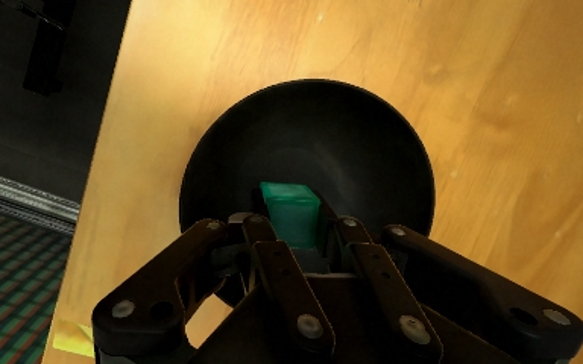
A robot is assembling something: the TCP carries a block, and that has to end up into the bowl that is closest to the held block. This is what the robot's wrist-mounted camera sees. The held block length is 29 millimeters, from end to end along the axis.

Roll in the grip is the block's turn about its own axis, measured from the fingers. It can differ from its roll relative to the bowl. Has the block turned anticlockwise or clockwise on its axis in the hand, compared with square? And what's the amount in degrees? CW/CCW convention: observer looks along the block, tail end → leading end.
1.7 degrees clockwise

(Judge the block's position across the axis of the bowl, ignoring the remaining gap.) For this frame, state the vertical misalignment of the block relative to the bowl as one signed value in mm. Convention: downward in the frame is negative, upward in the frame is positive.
+9.2 mm

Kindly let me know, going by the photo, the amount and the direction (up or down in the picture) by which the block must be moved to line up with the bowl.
Down, 9.2 mm
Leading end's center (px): (280, 204)
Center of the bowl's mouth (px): (309, 212)
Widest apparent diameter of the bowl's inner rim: 253 px
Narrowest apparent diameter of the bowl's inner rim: 237 px
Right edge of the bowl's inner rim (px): (431, 210)
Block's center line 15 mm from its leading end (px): (285, 213)
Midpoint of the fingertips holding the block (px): (282, 203)
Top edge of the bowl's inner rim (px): (314, 82)
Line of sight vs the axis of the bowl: 24.7 degrees
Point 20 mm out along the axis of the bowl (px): (319, 224)
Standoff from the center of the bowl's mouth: 10.3 mm
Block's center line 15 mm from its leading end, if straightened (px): (285, 212)
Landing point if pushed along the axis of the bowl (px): (277, 199)
